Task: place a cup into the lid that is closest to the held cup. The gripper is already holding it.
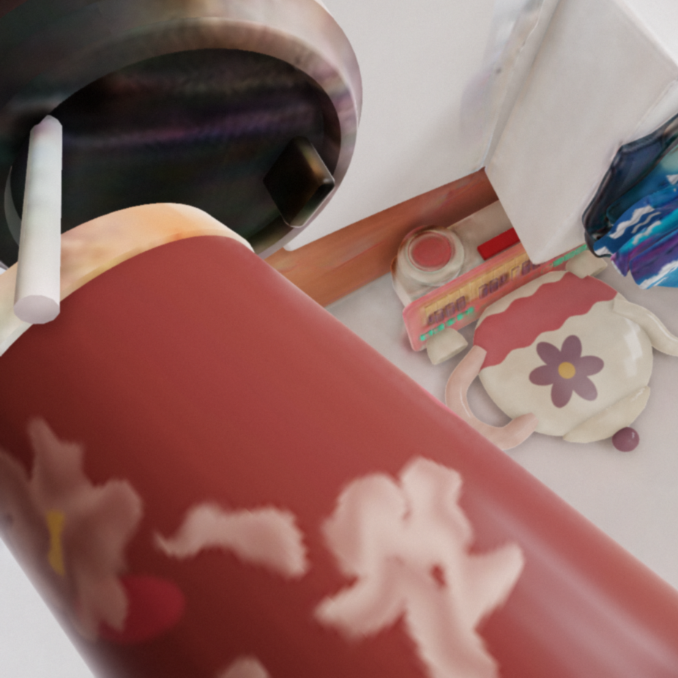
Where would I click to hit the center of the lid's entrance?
(196, 193)
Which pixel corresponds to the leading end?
(99, 328)
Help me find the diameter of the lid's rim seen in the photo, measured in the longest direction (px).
346
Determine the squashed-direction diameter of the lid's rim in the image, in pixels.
222
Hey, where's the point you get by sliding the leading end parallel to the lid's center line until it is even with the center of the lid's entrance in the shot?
(73, 257)
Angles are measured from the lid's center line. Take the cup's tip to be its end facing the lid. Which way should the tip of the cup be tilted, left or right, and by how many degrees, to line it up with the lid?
Right, 19 degrees
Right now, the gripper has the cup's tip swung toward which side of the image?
Left
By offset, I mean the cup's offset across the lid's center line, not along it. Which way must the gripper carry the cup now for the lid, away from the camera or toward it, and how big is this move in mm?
Toward the camera, 7.8 mm.
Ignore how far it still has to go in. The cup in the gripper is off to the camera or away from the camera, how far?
Away from the camera, 7.8 mm.
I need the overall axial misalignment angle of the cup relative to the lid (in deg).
19
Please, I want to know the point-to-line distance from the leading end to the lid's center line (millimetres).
29.4
